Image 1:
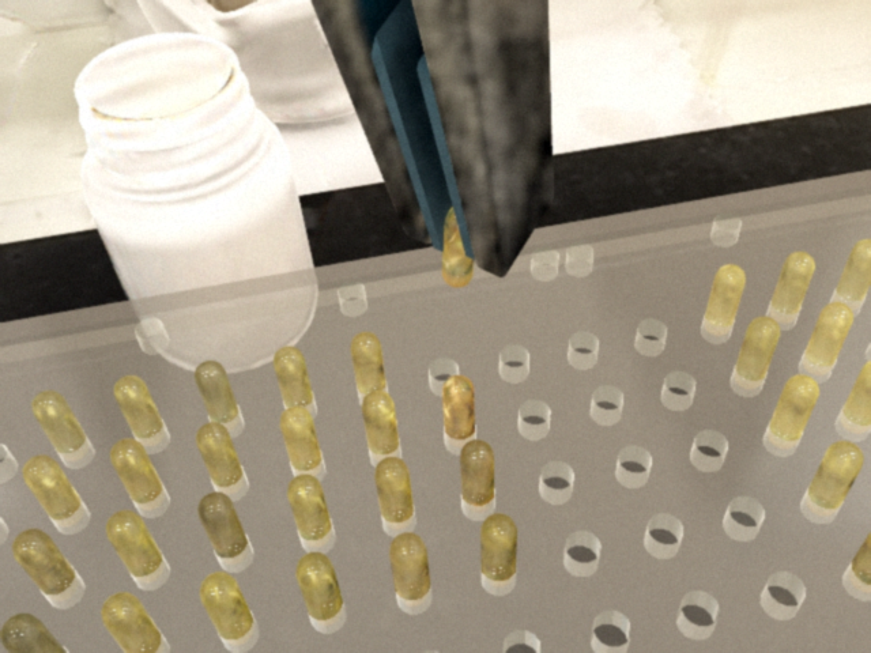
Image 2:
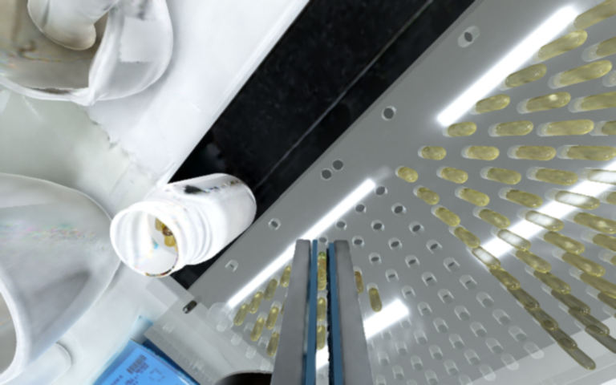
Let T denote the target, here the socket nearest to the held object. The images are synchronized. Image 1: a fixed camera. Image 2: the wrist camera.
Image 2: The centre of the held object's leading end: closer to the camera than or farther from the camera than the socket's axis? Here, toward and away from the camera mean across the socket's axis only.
closer
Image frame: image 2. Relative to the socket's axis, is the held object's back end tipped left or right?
right
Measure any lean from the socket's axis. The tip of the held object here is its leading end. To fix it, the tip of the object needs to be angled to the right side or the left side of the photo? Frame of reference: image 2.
It needs to be angled to the right side.
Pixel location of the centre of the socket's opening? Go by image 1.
(443, 369)
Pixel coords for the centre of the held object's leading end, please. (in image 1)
(457, 282)
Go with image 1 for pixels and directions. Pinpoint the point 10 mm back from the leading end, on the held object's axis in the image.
(458, 246)
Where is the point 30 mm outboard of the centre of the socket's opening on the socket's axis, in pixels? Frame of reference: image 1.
(436, 265)
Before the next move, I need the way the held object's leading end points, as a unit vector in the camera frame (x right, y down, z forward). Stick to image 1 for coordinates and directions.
[-0.01, 0.64, 0.77]
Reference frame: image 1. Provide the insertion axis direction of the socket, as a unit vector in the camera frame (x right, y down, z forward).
[0.05, 0.68, 0.73]
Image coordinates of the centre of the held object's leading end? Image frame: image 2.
(321, 254)
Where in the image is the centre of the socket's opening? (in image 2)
(322, 241)
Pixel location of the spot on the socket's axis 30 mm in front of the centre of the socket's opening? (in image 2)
(317, 270)
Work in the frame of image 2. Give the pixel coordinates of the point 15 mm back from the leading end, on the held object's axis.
(322, 272)
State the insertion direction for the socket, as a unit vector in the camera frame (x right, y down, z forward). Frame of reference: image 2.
[0.14, -0.23, 0.96]
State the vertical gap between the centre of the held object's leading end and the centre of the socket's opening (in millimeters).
22.5 mm
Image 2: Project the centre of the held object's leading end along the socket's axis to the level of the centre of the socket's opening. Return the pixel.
(324, 235)
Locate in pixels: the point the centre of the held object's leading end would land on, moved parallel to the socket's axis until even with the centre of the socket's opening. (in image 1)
(460, 358)
